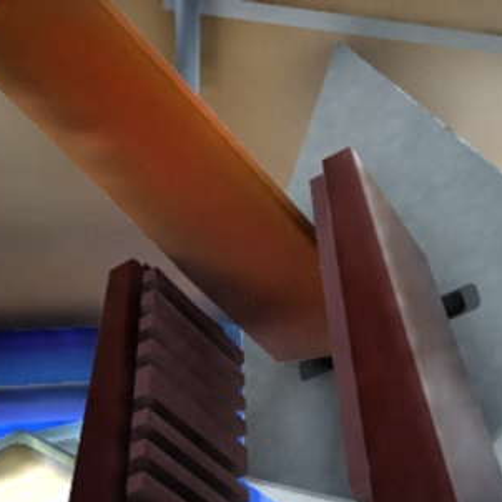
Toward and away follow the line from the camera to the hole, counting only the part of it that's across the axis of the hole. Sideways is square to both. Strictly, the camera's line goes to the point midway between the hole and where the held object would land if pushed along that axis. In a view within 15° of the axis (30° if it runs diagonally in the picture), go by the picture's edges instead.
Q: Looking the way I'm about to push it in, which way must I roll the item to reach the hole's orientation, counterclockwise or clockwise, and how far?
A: Counterclockwise, 17°.
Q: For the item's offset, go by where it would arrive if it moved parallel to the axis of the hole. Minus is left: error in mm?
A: -6 mm
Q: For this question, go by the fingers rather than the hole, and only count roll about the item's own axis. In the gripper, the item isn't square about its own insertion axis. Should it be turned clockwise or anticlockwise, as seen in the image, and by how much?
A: anticlockwise, 19°
